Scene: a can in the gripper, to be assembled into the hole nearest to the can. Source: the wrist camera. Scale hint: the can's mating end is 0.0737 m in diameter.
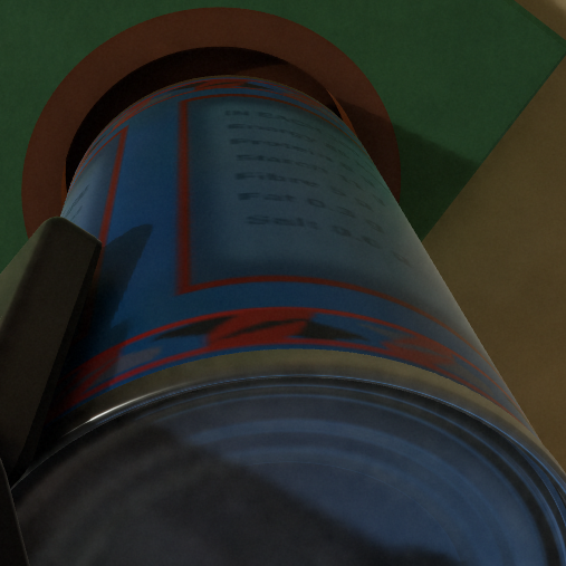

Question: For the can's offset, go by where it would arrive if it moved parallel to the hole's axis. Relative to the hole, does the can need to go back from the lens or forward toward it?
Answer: Forward toward the lens, 3.0 mm.
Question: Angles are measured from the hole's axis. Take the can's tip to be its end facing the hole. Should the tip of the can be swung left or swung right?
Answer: It should be swung left.
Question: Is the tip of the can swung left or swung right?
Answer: It's swung right.
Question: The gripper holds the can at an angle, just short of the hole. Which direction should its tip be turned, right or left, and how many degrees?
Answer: Left, 4 degrees
